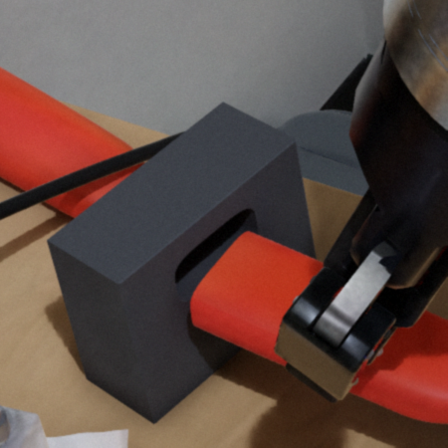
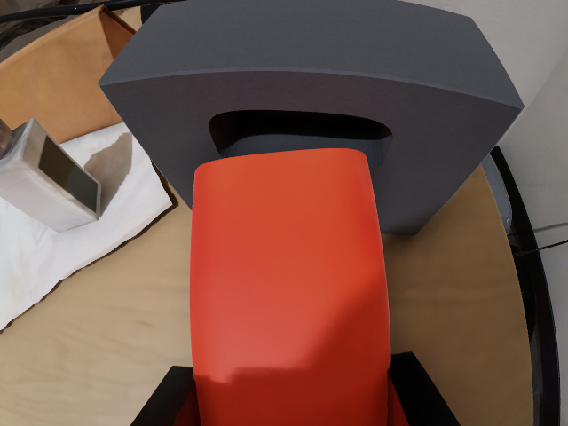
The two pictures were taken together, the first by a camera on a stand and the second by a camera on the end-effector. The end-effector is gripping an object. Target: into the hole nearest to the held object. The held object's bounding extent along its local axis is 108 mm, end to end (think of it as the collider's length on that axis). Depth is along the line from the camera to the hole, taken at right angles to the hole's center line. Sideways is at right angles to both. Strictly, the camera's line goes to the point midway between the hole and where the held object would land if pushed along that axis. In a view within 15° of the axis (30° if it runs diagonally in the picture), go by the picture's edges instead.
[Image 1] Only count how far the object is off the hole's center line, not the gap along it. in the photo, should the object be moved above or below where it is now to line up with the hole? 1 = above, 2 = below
1
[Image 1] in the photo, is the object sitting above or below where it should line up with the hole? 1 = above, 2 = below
2
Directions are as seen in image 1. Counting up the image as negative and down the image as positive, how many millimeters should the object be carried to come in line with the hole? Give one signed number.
-6.4 mm
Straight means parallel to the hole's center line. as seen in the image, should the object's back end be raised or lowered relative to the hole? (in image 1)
it should be lowered.
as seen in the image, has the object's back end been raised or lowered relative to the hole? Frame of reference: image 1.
it's been raised.
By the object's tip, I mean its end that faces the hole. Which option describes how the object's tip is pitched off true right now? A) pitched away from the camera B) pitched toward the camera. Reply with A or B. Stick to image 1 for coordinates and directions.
B
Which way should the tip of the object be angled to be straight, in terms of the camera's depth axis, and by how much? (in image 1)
Away from the camera, 9°
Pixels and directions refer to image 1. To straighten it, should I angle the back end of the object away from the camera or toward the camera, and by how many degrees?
Toward the camera, 9 degrees
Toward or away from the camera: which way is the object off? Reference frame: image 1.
Away from the camera
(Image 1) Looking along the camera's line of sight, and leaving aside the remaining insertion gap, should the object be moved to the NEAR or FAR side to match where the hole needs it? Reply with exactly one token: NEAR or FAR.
NEAR
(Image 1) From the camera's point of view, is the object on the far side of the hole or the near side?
The far side
